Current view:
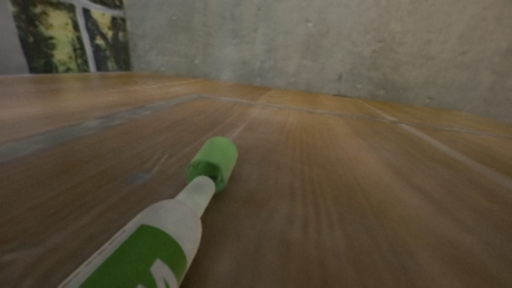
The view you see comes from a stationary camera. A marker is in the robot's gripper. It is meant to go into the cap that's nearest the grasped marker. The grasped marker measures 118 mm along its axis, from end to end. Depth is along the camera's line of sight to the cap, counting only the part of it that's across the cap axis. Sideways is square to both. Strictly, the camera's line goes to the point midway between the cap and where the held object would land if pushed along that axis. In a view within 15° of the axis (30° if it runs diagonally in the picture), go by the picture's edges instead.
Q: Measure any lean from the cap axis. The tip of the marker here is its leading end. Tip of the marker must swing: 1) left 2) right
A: 1
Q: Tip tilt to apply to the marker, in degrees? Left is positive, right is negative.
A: +5°
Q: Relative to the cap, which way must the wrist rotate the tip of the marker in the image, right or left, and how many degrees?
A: Left, 5 degrees
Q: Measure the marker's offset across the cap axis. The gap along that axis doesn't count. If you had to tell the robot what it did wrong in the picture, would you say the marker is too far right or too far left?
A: I'd say it's too far right.
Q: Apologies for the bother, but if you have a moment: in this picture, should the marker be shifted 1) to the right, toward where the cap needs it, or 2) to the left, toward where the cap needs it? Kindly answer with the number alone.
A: 2
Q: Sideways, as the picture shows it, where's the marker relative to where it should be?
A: Too far right
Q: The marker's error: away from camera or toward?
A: Toward the camera.
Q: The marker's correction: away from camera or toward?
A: Away from the camera.
